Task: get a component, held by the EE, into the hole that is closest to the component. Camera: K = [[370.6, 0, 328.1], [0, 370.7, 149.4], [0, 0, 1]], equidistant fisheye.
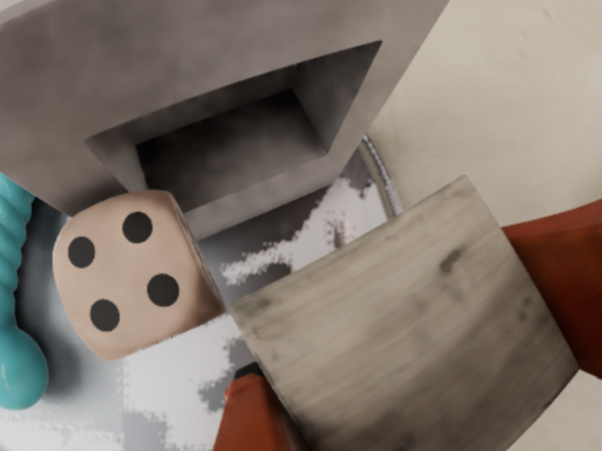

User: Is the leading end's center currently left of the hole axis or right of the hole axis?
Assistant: right

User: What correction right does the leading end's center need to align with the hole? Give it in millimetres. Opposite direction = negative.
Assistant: -6.8

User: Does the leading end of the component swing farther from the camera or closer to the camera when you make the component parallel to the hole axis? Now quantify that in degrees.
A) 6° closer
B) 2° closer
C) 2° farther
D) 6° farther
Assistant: B

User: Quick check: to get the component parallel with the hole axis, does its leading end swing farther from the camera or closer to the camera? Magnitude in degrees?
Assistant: closer, 2°

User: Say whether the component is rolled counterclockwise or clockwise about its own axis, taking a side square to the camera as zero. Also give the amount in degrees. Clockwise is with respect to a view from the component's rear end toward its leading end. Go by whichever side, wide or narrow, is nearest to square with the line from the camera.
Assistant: clockwise, 15°

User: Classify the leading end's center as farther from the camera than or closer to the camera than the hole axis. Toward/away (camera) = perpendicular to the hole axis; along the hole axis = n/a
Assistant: farther

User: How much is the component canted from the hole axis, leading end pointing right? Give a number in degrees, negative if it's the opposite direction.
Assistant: -3
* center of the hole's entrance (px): (244, 150)
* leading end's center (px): (332, 260)
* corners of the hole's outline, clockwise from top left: (81, 140), (383, 39), (327, 155), (160, 222)
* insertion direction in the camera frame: [-0.45, -0.85, 0.28]
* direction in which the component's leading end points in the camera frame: [-0.50, -0.81, 0.31]
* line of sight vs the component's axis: 87°
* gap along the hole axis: 28.0 mm
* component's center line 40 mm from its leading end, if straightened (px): (413, 409)
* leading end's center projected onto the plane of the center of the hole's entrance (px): (278, 151)
